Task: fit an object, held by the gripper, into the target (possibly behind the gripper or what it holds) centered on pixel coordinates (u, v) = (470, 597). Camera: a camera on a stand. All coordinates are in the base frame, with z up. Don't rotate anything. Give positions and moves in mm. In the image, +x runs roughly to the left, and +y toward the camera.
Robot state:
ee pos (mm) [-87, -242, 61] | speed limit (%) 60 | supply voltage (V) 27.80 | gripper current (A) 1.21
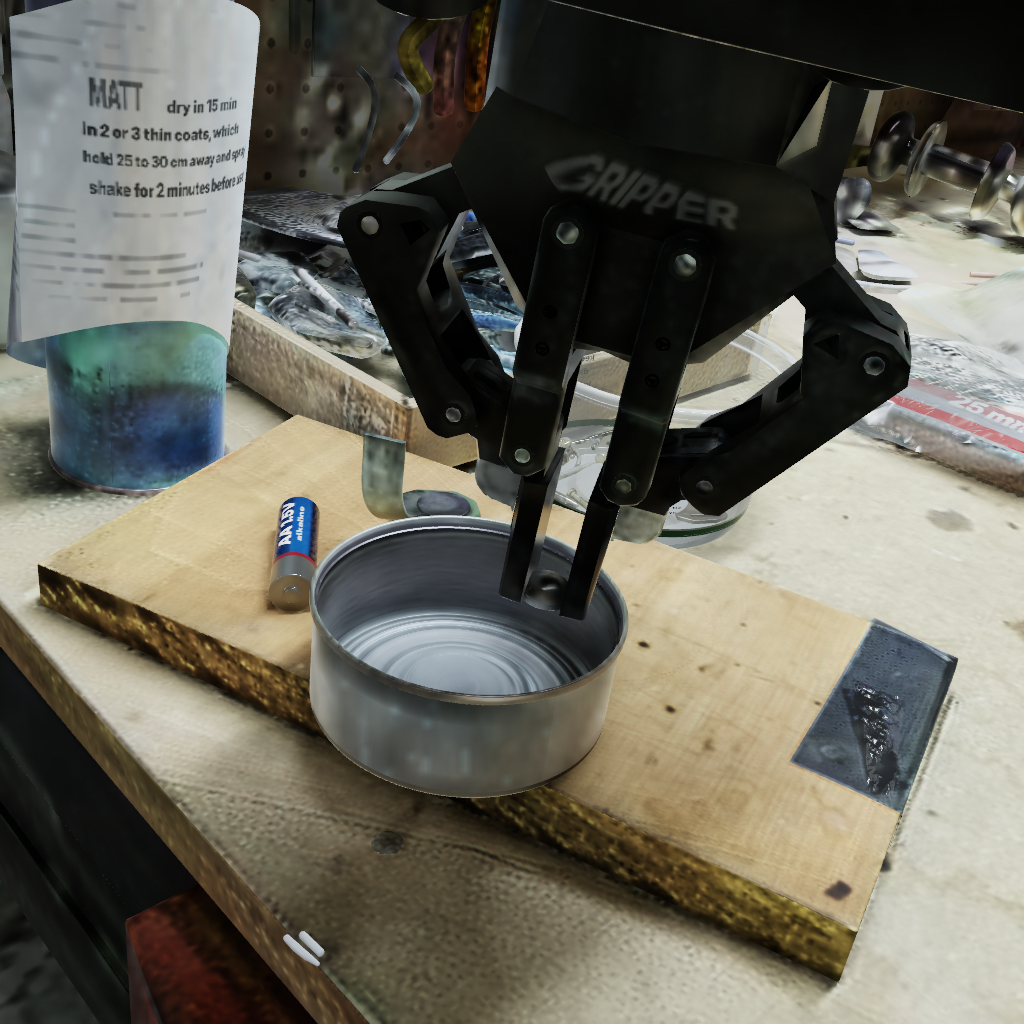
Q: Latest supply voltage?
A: 27.80 V
